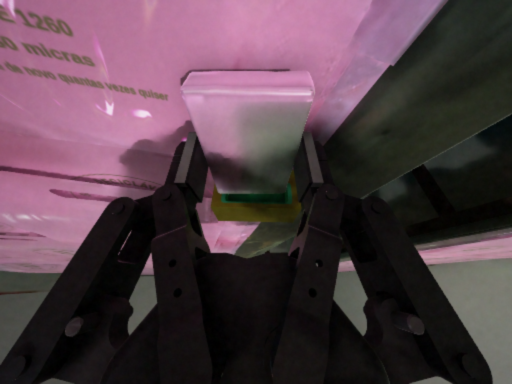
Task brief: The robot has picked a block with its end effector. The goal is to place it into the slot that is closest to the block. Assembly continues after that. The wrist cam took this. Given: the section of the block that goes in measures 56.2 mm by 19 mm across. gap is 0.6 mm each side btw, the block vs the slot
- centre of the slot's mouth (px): [256, 192]
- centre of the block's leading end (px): [251, 185]
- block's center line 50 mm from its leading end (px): [250, 137]
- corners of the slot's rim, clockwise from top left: [227, 182], [286, 183], [288, 202], [224, 201]
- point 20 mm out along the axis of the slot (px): [257, 180]
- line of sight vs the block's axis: 35°
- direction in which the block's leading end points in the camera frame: [0.00, 0.54, 0.84]
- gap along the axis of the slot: 13 mm
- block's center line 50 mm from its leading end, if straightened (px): [251, 140]
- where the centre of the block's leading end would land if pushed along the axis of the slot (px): [251, 192]
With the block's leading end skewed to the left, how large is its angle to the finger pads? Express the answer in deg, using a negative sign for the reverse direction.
0
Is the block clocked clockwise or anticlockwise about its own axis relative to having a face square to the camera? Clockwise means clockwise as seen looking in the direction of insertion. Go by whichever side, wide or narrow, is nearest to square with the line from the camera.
clockwise
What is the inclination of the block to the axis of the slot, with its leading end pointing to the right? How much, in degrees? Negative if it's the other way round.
1
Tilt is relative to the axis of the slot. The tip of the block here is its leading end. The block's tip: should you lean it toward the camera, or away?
away
